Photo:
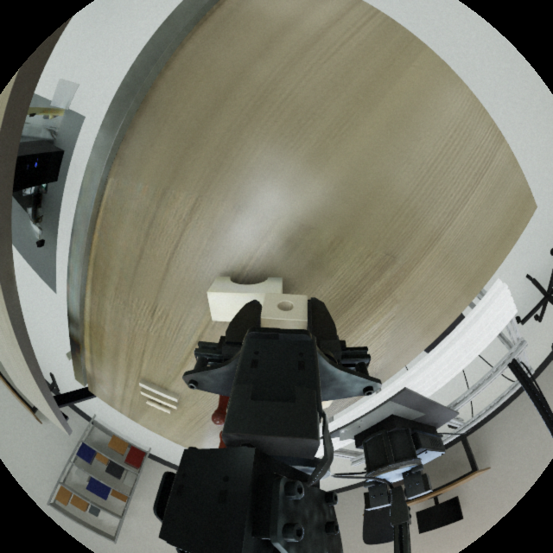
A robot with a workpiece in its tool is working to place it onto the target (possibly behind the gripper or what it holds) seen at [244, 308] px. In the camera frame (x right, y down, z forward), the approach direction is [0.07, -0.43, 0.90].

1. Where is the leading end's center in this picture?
(285,309)
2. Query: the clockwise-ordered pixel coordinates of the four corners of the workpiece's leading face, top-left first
(264,291), (307,294), (303,324), (264,322)
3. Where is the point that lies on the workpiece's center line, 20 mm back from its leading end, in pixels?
(284,327)
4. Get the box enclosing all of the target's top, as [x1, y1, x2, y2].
[206, 291, 281, 324]
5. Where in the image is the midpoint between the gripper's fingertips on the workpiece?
(284,315)
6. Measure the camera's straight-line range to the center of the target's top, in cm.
18.8 cm
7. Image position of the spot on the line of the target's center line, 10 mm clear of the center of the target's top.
(241,315)
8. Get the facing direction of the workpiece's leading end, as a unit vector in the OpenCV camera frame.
[0.07, -0.48, 0.87]
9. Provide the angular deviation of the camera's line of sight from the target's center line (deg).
36°
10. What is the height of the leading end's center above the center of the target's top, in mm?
11.2 mm
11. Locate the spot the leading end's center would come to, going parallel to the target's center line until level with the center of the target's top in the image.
(285,301)
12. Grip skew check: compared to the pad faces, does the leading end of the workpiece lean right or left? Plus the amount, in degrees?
0°
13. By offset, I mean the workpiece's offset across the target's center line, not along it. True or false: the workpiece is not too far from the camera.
True
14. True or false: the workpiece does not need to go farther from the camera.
False
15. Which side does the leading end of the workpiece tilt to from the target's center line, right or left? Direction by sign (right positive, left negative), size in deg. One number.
-1
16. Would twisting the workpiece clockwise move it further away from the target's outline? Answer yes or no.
Yes
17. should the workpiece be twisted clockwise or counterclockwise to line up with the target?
counterclockwise
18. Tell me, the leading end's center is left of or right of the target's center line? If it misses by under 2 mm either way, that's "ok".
Right
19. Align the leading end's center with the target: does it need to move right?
No
